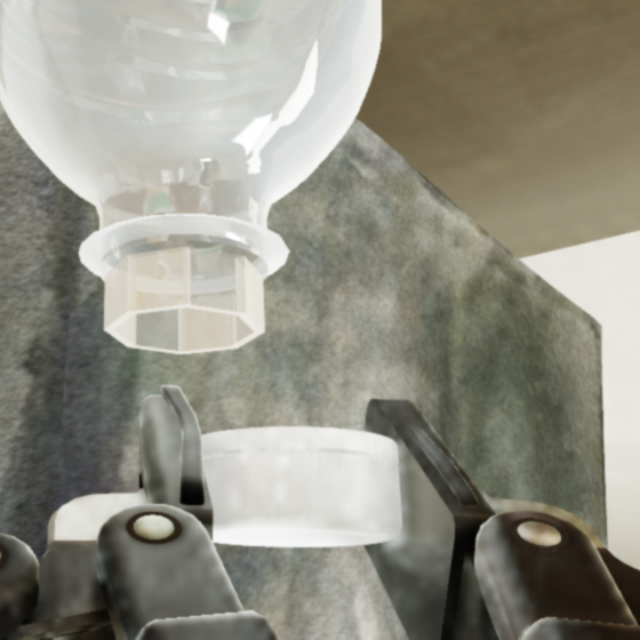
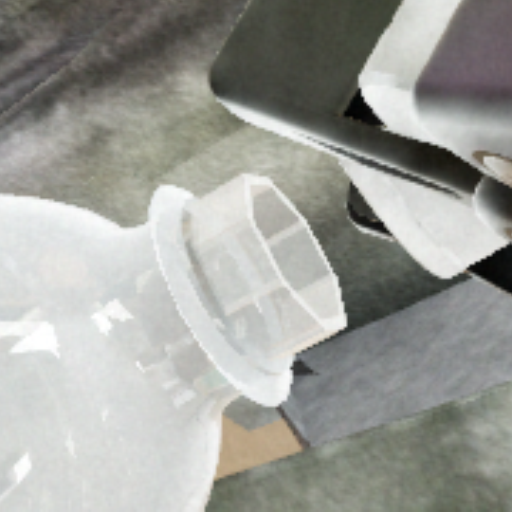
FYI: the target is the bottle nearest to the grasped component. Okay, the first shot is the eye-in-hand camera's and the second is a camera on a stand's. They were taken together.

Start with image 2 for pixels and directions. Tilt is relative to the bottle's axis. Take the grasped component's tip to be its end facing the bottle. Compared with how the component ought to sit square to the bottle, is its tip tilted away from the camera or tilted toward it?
Toward it
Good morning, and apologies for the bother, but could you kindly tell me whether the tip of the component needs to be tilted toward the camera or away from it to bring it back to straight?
Away
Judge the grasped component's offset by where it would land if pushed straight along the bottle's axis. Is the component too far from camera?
No
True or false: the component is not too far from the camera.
True
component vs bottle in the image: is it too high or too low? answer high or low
high
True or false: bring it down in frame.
True
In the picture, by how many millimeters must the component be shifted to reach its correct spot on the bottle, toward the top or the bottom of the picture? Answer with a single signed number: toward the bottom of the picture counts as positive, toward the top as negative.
+4 mm
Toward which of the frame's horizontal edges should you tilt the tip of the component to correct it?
Toward the top edge
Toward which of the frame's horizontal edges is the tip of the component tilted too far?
Toward the bottom edge
